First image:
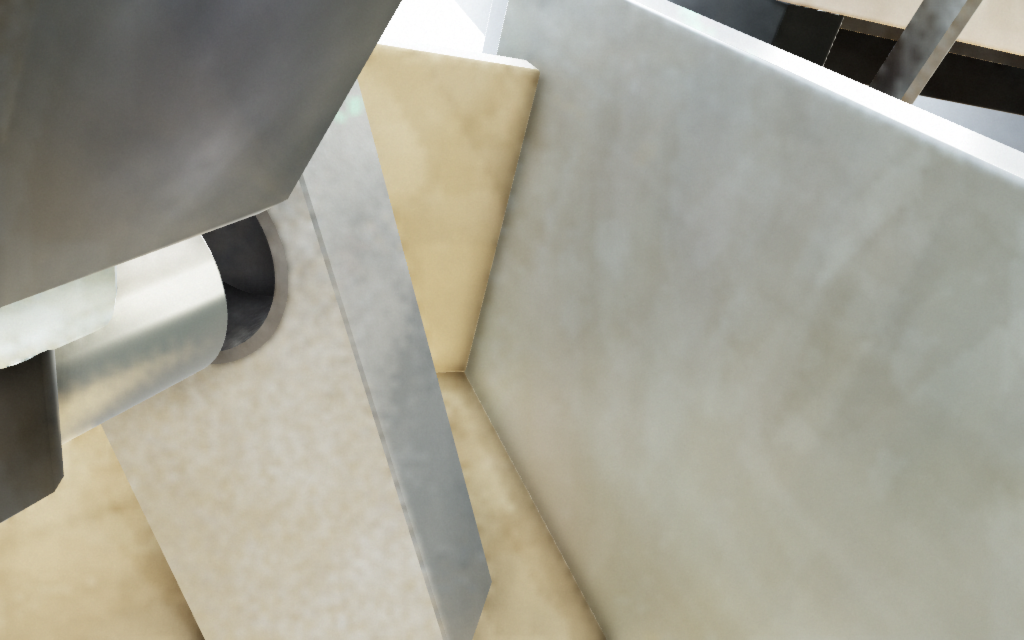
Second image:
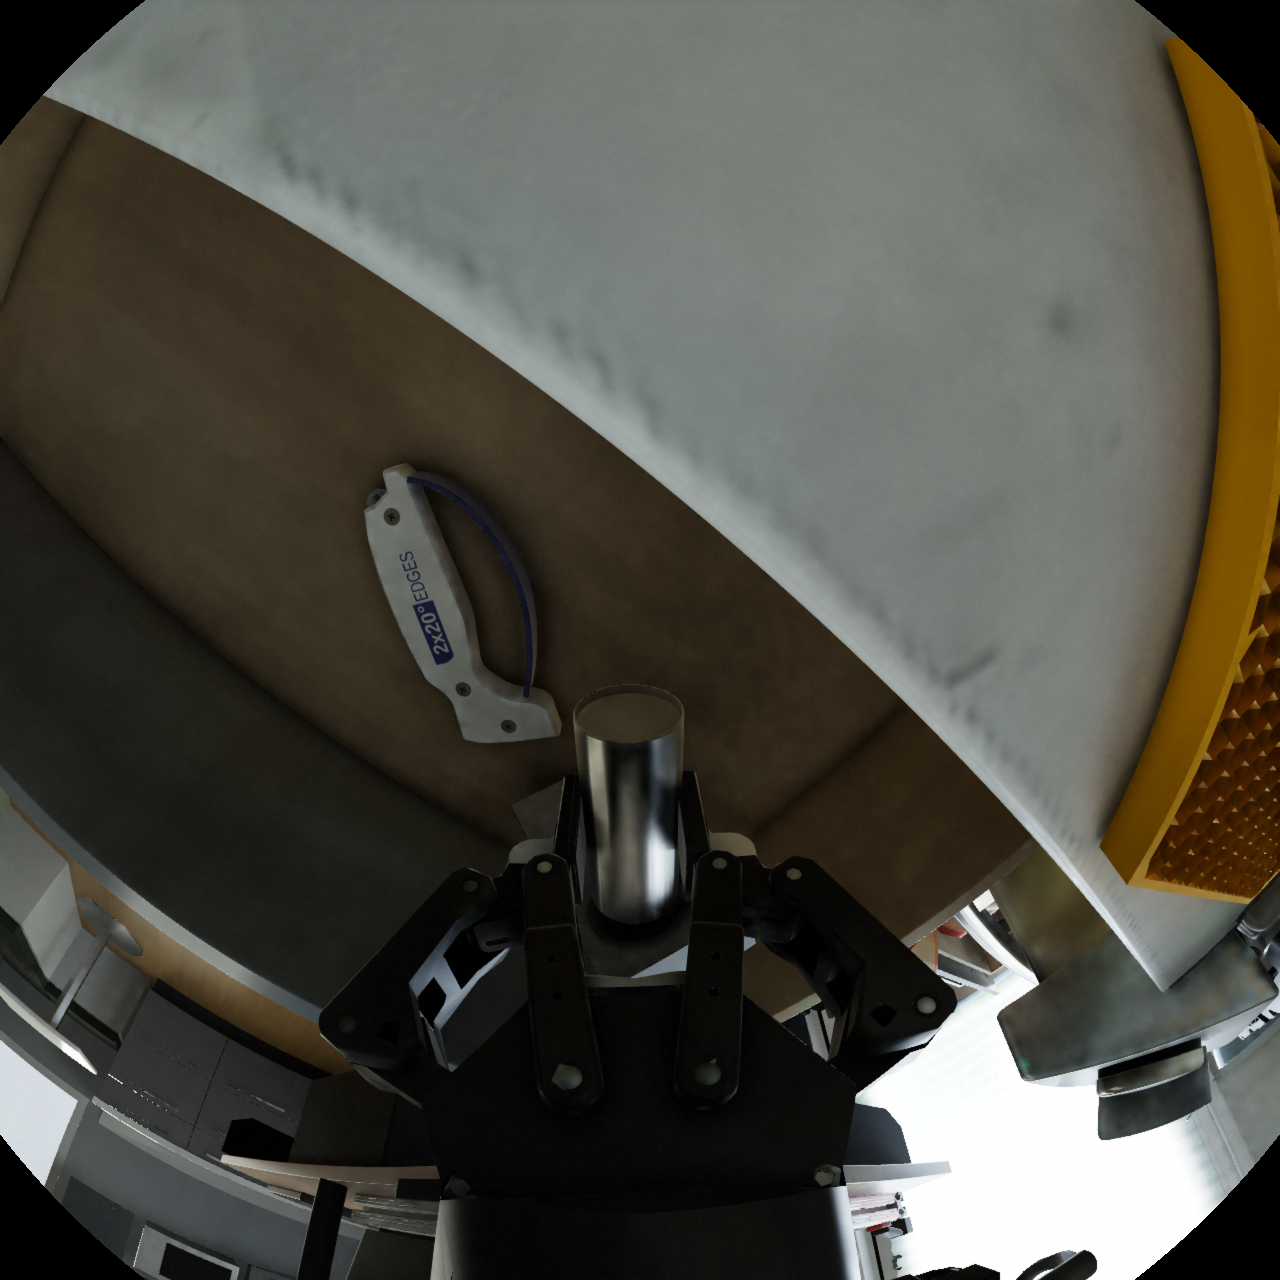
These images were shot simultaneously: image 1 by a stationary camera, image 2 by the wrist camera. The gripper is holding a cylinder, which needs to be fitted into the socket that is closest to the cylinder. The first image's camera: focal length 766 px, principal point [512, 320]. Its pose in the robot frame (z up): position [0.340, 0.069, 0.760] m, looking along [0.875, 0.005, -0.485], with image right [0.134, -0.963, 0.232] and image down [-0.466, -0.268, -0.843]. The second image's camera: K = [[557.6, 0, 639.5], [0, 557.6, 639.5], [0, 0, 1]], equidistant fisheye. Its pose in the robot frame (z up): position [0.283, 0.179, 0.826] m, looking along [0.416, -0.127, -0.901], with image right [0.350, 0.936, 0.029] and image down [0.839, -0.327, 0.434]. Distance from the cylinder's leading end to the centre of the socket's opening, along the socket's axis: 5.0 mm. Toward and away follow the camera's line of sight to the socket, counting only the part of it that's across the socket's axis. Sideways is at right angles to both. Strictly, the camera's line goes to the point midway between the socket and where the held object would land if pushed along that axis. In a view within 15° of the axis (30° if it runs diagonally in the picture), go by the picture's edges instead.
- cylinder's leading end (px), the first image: [150, 279]
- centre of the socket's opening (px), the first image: [173, 255]
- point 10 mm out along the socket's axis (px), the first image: [130, 280]
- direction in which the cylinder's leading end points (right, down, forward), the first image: [0.45, -0.37, 0.81]
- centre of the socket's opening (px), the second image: [637, 902]
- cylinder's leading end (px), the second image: [634, 890]
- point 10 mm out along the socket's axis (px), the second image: [630, 887]
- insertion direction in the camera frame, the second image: [0.26, 0.87, 0.43]
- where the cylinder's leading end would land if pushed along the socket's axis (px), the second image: [638, 898]
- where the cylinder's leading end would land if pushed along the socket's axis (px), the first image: [171, 266]

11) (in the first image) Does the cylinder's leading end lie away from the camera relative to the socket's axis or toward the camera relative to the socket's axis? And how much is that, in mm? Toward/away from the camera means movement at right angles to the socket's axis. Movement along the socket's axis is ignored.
1.6 mm away

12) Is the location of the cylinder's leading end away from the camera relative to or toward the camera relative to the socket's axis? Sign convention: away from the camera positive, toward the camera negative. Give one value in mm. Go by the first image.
+1.6

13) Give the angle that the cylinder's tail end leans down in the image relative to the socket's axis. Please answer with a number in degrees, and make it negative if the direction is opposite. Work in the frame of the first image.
-9

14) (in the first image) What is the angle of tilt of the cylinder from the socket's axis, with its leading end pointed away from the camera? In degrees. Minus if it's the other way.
-11

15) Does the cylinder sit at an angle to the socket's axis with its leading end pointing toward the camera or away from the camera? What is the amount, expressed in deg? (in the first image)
11° toward

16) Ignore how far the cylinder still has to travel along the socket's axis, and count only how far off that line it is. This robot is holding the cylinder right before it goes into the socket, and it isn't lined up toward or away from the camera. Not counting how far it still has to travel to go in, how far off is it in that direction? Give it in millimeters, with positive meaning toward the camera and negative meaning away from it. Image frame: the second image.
-1.9 mm

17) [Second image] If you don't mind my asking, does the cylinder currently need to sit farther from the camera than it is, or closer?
closer
